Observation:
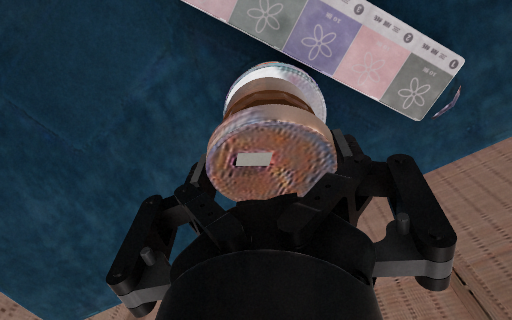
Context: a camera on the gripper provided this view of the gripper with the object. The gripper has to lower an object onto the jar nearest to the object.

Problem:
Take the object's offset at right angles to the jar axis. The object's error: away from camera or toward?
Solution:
Toward the camera.

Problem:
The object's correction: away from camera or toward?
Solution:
Away from the camera.

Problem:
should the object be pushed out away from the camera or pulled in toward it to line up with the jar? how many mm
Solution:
pushed out away from the camera, 4.3 mm

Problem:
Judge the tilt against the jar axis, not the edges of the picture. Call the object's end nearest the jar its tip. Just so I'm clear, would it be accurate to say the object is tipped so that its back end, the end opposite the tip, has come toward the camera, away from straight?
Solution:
No
